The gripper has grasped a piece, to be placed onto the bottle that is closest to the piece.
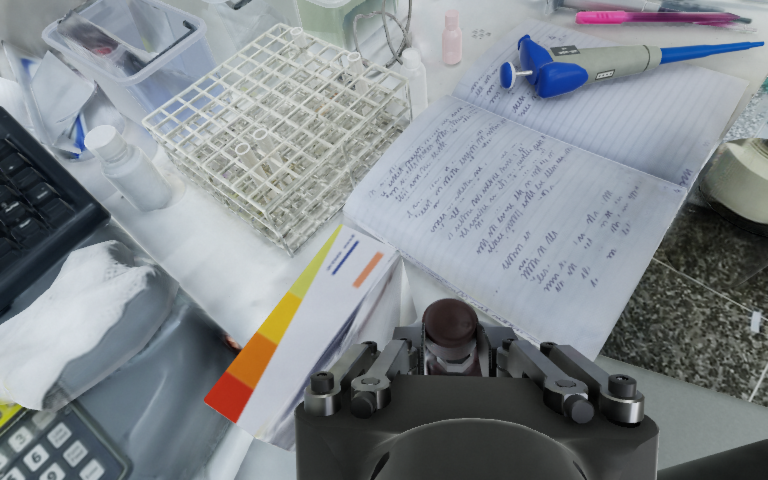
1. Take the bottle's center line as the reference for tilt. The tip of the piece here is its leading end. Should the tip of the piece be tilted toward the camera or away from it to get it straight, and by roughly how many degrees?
Away from the camera, 7°
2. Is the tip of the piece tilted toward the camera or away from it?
toward
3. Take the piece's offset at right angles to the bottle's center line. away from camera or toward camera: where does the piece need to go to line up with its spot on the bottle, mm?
away from camera, 4.9 mm
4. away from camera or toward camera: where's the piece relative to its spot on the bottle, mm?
toward camera, 4.9 mm
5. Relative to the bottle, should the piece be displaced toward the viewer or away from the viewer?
Away from the viewer
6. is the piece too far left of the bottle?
yes
